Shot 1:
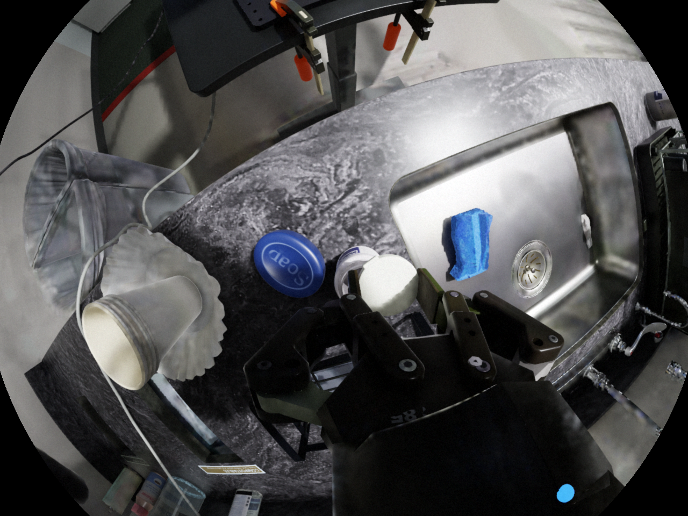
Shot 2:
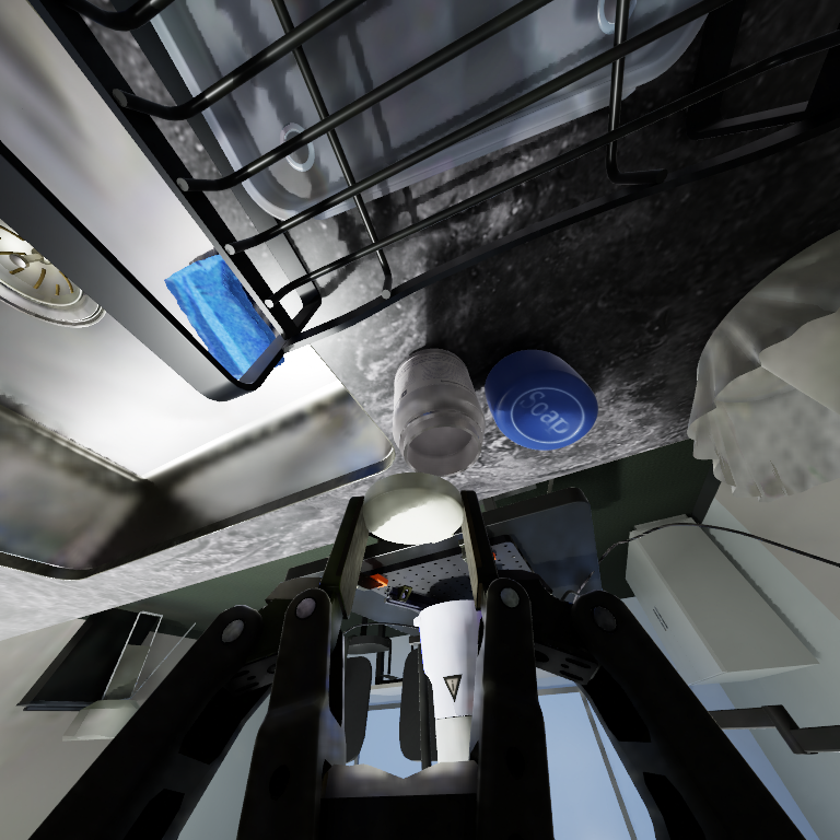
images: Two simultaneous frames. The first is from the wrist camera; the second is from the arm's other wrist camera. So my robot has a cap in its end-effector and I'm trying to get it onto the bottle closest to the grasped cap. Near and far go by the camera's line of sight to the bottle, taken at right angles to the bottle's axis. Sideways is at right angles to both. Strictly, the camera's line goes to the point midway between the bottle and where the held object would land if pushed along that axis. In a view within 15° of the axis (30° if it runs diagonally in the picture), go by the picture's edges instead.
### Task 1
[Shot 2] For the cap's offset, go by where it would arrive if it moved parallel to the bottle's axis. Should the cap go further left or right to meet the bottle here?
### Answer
right
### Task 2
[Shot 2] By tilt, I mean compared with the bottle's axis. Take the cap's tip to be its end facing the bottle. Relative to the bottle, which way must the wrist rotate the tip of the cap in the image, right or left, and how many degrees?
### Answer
Left, 2 degrees
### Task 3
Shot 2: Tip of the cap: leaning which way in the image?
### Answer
Right
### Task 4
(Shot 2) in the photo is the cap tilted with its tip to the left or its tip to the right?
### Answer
right
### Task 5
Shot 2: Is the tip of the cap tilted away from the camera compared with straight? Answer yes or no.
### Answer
yes
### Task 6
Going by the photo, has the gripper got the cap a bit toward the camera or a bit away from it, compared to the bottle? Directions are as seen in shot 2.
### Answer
A bit away from the camera, 9 mm.
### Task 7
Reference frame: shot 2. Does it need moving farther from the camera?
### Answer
No.
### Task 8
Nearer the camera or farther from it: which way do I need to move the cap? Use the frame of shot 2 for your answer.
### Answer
Nearer the camera.
